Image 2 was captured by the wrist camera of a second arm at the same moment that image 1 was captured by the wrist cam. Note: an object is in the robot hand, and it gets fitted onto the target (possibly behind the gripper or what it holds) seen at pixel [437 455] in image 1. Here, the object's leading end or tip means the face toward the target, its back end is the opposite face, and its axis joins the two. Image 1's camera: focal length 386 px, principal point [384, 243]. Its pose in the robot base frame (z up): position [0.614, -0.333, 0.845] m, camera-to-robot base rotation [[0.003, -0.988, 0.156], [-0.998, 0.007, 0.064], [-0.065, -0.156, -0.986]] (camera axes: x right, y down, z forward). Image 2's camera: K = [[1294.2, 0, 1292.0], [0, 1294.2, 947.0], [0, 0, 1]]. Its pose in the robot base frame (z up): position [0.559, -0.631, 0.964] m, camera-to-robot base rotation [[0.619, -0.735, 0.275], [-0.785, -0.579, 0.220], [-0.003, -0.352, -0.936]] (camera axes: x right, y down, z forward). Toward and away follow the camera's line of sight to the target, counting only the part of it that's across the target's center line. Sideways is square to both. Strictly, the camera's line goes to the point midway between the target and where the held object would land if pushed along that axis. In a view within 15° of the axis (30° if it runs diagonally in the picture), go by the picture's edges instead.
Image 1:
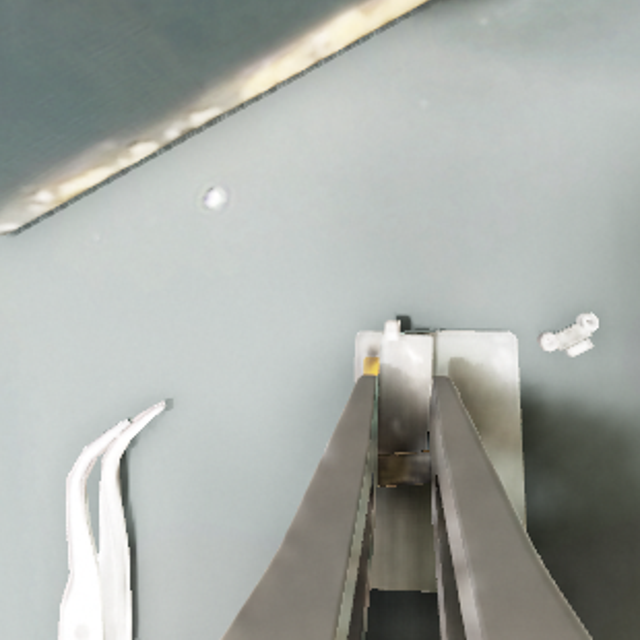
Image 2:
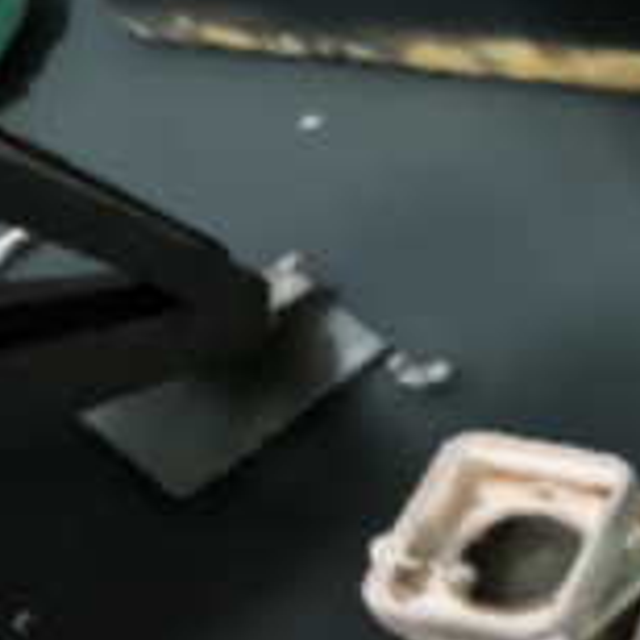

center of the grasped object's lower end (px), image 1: [403, 403]
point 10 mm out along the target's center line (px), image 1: [441, 477]
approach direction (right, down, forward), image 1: [0.06, 0.16, 0.99]
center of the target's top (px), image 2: [233, 378]
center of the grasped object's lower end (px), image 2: [249, 323]
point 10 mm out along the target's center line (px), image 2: [194, 339]
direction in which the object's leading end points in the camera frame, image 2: [-0.02, 0.34, 0.94]
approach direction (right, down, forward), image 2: [0.00, 0.35, 0.94]
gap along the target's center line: 2.0 mm
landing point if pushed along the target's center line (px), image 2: [256, 331]
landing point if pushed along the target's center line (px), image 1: [404, 401]

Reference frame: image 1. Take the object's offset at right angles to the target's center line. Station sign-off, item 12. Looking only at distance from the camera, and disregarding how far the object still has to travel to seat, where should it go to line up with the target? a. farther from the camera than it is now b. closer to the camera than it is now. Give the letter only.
a

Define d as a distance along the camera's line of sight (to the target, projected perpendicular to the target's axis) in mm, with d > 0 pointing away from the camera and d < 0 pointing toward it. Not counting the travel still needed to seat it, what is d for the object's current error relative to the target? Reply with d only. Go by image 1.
-11.0
